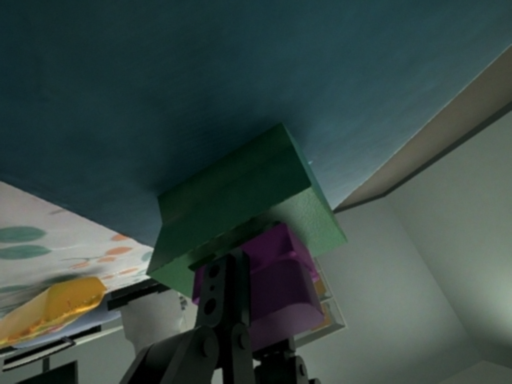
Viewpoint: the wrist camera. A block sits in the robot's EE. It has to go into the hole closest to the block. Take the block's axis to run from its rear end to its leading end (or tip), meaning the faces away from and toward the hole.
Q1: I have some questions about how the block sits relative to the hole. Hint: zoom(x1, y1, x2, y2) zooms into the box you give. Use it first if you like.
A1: zoom(170, 144, 410, 384)
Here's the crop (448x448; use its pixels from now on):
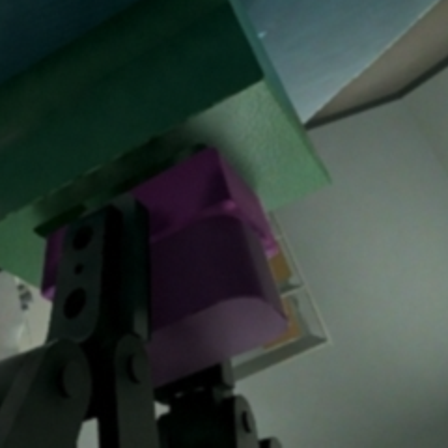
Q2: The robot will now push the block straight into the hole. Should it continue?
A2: No. Move the block 3 mm left and 1 mm to the far side. Then push it straight in.
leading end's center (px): (153, 218)
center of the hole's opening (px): (142, 215)
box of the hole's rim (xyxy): [29, 140, 254, 272]
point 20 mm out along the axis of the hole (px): (145, 272)
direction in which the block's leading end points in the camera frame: [-0.11, -0.59, 0.80]
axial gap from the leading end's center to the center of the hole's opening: 2 mm
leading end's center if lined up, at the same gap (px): (142, 221)
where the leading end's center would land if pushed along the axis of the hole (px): (152, 212)
